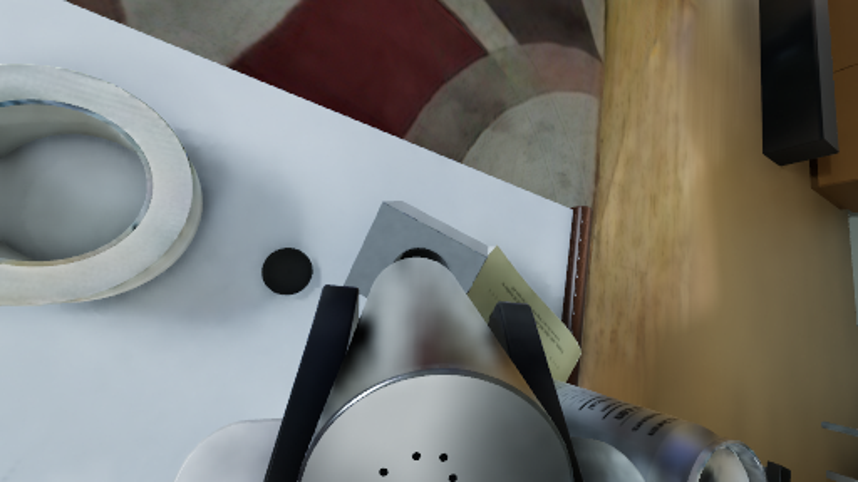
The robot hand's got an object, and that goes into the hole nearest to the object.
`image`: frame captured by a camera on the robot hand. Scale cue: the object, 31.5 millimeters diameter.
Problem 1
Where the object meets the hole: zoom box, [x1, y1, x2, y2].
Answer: [130, 22, 590, 482]
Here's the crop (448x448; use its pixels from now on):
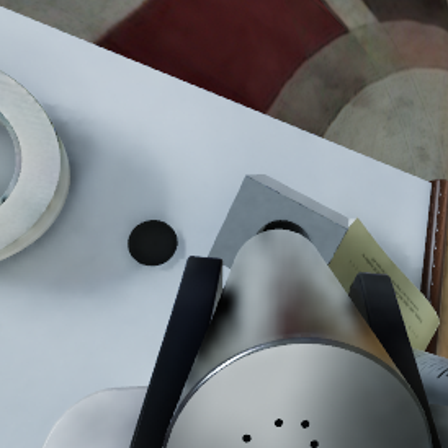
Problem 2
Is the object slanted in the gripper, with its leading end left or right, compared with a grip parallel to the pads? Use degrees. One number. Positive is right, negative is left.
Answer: 1
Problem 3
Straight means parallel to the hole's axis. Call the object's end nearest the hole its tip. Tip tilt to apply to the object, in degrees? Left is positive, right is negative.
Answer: -14°
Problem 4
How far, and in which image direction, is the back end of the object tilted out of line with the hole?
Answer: 14° to the right
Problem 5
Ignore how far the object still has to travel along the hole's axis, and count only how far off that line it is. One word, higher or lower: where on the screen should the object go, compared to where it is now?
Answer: lower
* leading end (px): (278,274)
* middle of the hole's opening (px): (282,250)
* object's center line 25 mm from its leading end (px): (281,301)
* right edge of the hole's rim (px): (313,252)
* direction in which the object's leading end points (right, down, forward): [-0.07, -0.11, 0.99]
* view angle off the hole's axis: 18 deg
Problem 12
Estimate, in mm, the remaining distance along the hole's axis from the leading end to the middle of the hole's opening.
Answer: Hard to tell at this size: probably 56 to 75 mm. A closer look would settle it.
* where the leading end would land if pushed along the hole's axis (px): (304,237)
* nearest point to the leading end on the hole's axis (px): (243,295)
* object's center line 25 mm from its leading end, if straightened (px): (258,302)
